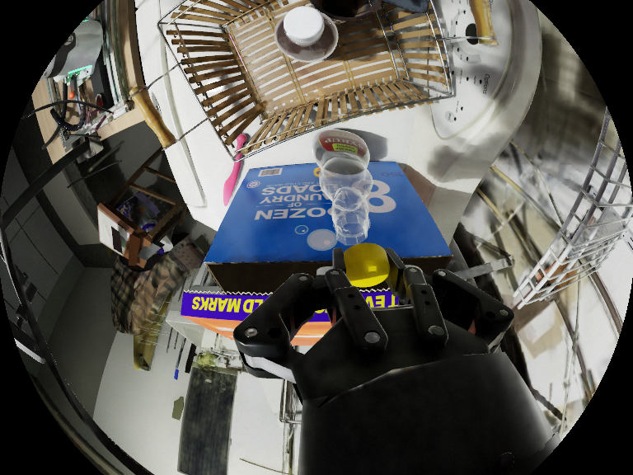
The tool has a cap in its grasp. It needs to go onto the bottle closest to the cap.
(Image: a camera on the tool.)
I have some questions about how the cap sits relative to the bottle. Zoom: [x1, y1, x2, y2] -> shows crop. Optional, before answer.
[280, 180, 420, 320]
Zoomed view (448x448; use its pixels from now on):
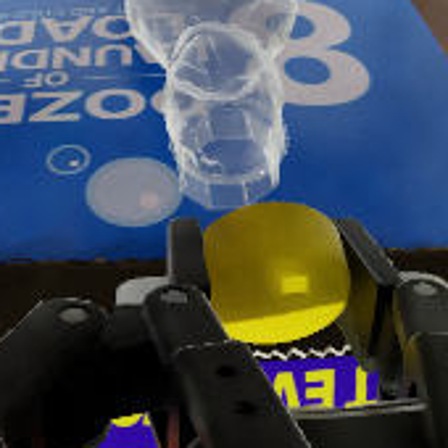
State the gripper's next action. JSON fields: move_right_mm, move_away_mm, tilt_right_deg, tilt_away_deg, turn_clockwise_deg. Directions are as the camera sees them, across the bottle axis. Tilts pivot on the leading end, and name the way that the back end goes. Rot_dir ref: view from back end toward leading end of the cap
{"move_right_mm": -6.7, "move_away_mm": 8.5, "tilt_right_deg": -1, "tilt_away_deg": 1, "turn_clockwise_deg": 0}
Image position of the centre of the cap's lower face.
[267, 252]
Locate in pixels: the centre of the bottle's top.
[229, 174]
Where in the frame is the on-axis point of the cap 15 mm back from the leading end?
[276, 302]
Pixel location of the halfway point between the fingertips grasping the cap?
[261, 250]
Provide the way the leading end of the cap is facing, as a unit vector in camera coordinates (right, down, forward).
[0.01, -0.68, 0.73]
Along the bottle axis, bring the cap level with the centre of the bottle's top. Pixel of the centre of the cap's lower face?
[249, 148]
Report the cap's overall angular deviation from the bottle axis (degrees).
1°
